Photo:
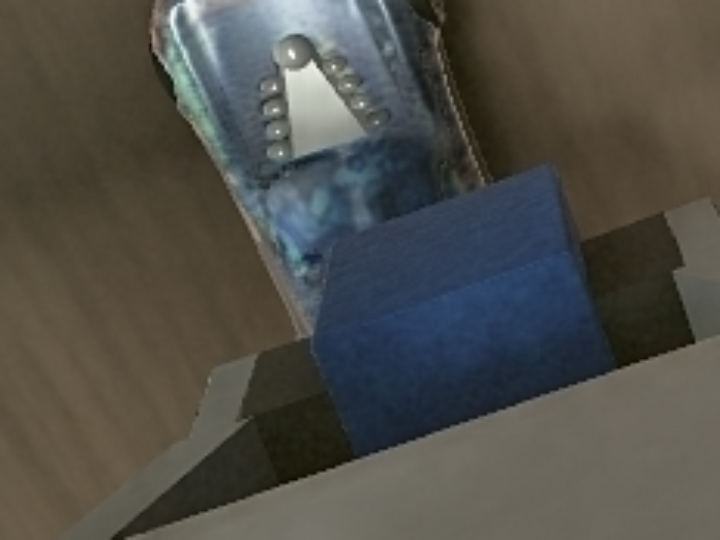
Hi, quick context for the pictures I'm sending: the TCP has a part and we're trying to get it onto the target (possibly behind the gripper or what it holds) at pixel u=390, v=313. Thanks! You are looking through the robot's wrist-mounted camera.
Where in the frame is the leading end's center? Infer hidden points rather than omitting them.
(481,304)
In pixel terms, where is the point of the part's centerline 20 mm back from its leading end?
(486,393)
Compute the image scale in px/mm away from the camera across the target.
6.9
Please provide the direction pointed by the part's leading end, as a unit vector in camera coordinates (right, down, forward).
[-0.05, -0.18, 0.98]
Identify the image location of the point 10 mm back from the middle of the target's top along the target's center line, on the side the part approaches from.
(387,368)
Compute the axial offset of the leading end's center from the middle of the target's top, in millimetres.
15.4 mm
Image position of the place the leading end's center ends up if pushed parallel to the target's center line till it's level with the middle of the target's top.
(479,222)
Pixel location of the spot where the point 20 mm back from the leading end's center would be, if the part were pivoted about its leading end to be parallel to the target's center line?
(486,435)
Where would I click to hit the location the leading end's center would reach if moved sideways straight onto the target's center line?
(385,401)
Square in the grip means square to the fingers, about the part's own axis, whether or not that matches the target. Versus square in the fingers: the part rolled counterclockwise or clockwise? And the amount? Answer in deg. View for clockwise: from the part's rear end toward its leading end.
Counterclockwise, 1°
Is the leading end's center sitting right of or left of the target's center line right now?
Right
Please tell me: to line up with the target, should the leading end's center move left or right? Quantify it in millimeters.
Left, 10.2 mm
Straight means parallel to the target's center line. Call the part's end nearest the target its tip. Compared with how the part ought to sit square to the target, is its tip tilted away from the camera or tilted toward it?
Away from the camera
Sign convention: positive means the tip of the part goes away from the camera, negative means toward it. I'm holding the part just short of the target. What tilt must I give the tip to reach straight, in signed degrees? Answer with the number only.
-13
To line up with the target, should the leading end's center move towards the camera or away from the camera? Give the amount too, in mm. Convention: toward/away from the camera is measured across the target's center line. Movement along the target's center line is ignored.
Away, 12.9 mm
